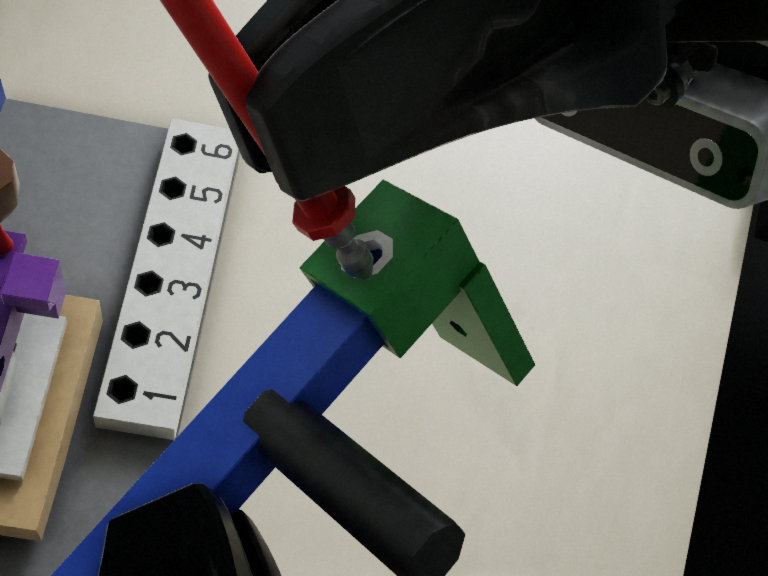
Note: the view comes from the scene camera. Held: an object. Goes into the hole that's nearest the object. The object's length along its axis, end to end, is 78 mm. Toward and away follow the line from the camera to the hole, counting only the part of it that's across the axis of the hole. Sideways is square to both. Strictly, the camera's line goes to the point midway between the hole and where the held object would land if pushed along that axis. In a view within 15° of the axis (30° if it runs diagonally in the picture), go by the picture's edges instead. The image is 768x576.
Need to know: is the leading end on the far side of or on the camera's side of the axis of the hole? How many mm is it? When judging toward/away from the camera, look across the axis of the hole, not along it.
camera's side, 7.0 mm

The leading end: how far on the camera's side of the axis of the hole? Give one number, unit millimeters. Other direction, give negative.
7.0

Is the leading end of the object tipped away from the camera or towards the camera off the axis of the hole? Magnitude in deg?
away, 0.6 deg
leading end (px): [365, 273]
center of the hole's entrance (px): [367, 254]
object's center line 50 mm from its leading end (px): [247, 92]
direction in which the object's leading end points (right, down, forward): [0.36, 0.56, 0.75]
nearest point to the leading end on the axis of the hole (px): [361, 245]
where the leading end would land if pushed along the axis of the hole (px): [371, 282]
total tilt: 0.6 deg
